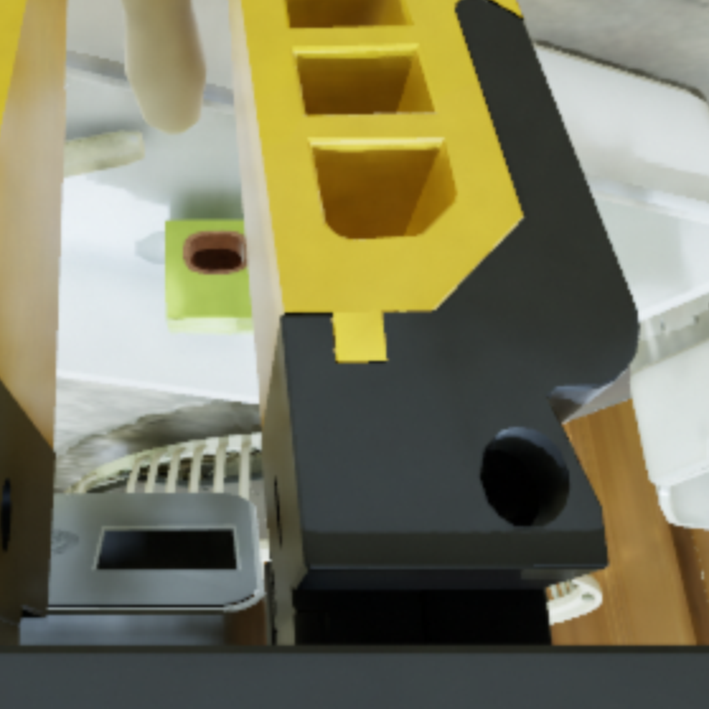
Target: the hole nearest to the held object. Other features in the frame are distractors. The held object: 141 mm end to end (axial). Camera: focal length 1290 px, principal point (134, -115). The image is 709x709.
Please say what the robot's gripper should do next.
Move the held object 8.4 mm to the right and 2.5 mm toward the bottom of the picture. Then push it straight in.
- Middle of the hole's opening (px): (216, 252)
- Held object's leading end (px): (173, 122)
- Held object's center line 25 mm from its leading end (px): (168, 81)
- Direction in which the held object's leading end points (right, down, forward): [0.06, 0.43, 0.90]
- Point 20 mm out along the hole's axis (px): (217, 239)
